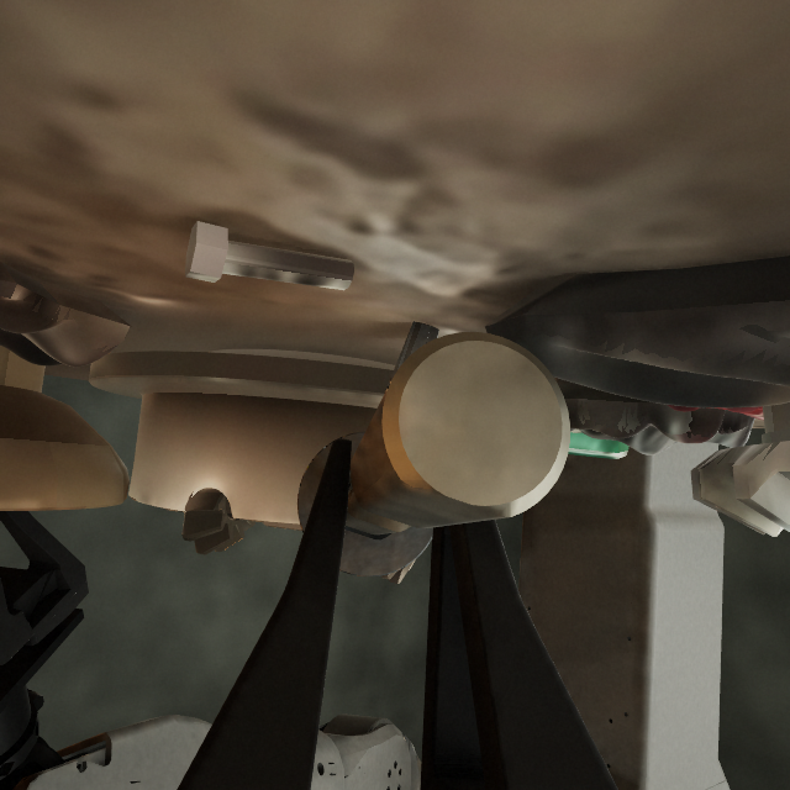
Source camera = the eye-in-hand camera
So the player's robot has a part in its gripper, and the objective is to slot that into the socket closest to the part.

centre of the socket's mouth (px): [368, 503]
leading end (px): [366, 502]
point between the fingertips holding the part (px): [398, 450]
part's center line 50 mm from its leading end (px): [386, 488]
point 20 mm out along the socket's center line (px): [363, 507]
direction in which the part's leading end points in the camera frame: [-0.13, 0.23, 0.96]
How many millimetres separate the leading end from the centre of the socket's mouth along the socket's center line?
Unclear from nearly end-on: roughly 0 to 13 mm. A look from the side would settle it.
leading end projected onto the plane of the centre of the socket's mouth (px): [367, 502]
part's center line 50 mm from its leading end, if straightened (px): [349, 515]
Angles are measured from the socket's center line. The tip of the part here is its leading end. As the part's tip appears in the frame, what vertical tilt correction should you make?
Tip tilted up
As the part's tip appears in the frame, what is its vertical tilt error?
Tip tilted down
